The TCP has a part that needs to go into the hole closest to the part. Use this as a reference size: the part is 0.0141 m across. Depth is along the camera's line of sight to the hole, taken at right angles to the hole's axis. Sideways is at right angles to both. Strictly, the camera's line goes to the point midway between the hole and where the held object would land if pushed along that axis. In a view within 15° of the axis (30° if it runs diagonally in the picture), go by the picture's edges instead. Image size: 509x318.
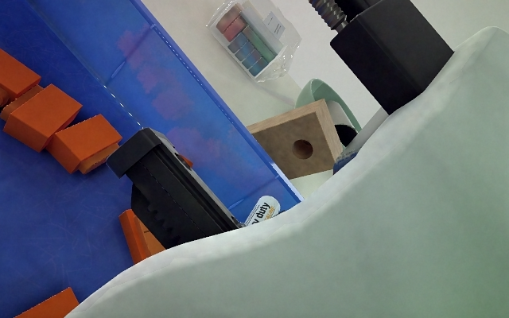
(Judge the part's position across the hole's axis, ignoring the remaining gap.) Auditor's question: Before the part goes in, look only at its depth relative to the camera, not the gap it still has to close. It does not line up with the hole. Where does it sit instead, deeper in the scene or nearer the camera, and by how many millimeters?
Deeper in the scene, 8 mm

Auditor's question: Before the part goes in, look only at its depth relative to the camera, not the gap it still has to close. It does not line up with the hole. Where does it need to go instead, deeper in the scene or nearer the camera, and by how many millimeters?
Nearer the camera, 8 mm

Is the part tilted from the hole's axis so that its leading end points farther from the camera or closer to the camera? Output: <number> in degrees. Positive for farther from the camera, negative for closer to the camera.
-3

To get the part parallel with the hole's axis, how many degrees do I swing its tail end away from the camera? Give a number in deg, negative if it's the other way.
-3

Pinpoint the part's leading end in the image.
[269, 204]

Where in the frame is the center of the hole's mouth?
[302, 149]

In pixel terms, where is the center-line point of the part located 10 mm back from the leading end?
[263, 214]

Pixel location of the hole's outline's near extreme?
[307, 141]

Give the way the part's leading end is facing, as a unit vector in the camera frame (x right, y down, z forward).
[0.37, -0.47, 0.80]

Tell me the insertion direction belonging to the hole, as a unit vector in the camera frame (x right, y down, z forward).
[0.36, -0.41, 0.84]

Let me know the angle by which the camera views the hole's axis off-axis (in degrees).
26 deg

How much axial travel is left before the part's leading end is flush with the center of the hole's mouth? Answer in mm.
70 mm

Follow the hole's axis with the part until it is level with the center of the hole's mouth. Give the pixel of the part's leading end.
[297, 157]

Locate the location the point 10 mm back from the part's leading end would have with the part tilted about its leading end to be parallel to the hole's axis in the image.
[264, 214]

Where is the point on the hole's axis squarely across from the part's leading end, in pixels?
[275, 195]
